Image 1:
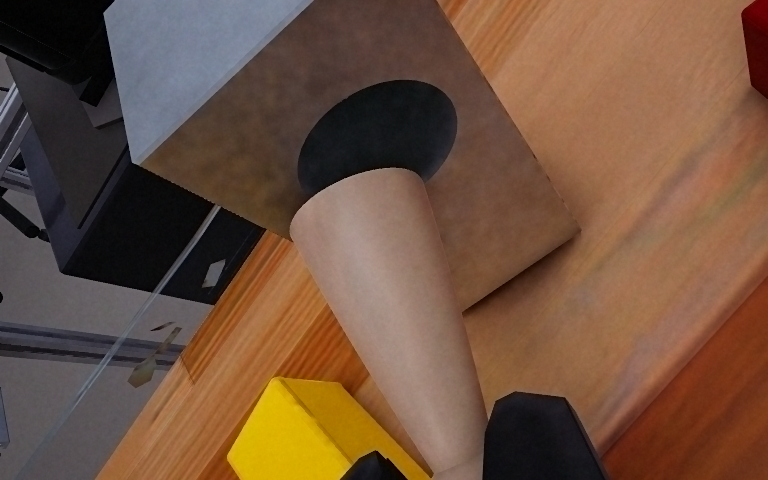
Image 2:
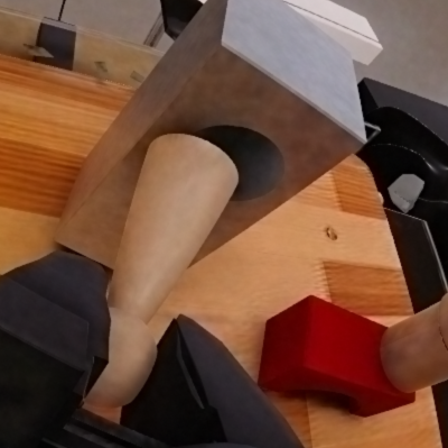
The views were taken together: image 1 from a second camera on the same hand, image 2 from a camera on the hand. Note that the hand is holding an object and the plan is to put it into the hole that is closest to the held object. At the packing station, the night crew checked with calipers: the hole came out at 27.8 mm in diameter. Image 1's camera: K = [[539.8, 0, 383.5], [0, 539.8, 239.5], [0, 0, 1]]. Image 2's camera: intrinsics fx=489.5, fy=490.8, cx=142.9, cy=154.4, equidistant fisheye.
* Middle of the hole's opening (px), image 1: (380, 153)
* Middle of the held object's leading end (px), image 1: (357, 211)
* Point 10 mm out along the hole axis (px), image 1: (405, 197)
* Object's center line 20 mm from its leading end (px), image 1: (404, 319)
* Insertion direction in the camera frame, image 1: [-0.38, -0.75, 0.55]
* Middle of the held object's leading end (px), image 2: (192, 167)
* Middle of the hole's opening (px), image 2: (230, 166)
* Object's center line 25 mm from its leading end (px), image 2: (154, 252)
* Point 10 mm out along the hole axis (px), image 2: (226, 196)
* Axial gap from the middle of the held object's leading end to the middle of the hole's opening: 4.0 mm
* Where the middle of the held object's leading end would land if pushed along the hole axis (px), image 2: (194, 156)
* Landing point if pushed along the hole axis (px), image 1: (349, 194)
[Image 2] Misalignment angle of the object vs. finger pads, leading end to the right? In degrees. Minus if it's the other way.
1
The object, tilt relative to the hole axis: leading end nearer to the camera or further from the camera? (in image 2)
Nearer
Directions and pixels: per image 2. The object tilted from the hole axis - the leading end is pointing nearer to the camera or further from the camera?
Nearer
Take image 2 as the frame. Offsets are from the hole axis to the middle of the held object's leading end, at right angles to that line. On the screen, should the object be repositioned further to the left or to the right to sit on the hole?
It should be repositioned further to the right.
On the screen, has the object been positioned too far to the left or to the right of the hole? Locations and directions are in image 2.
It has been positioned too far to the left.
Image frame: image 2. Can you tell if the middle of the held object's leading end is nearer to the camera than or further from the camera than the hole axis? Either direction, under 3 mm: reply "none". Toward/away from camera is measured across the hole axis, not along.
none
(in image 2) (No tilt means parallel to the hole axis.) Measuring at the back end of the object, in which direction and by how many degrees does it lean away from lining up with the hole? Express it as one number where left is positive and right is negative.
+10°
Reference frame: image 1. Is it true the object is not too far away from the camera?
No
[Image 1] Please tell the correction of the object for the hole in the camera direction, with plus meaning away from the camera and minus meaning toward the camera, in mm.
-5.5 mm
